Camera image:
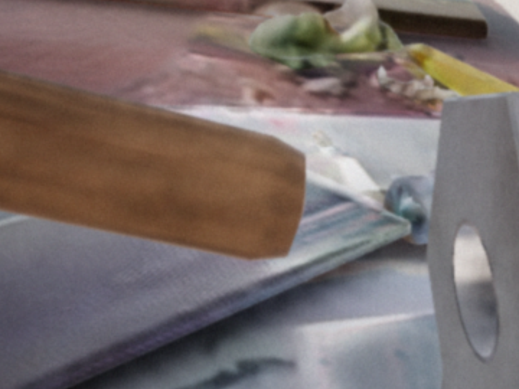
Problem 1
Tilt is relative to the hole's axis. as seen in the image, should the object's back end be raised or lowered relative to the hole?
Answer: it should be lowered.
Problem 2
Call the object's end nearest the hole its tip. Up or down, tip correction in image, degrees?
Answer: Up 15.1°
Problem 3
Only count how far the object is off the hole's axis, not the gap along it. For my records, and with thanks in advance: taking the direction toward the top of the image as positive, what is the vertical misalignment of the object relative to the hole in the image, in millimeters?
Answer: +13 mm
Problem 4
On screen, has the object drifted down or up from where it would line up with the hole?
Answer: Up
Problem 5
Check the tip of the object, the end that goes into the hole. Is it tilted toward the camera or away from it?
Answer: Away from it
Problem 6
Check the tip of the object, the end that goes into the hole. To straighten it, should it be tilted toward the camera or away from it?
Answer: Toward the camera
